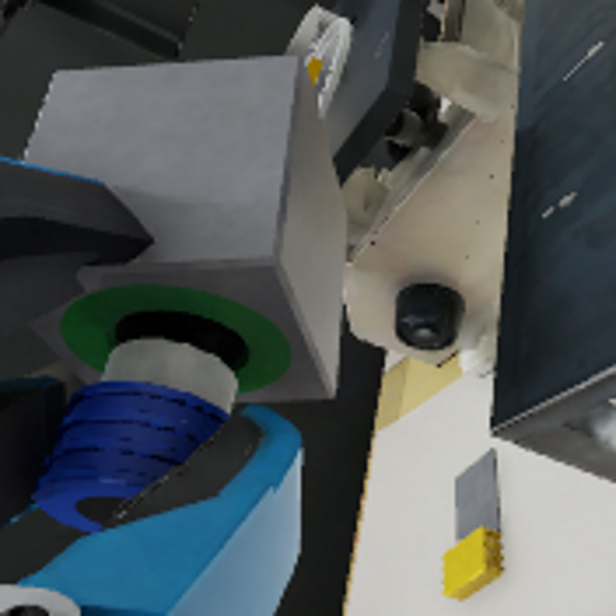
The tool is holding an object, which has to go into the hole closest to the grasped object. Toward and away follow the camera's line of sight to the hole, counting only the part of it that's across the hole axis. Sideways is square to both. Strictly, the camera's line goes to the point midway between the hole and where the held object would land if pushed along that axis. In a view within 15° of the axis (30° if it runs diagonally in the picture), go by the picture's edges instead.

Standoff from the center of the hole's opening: 7.1 mm
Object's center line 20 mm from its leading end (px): (153, 441)
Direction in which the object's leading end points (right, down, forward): [0.08, -0.82, 0.57]
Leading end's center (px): (175, 370)
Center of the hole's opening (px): (179, 346)
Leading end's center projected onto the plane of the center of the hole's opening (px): (179, 346)
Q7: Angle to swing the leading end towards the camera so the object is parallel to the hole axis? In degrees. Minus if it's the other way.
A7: 1
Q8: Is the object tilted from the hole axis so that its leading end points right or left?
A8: Right
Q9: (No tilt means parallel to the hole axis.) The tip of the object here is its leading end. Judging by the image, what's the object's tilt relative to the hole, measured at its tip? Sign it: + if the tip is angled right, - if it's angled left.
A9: 6°
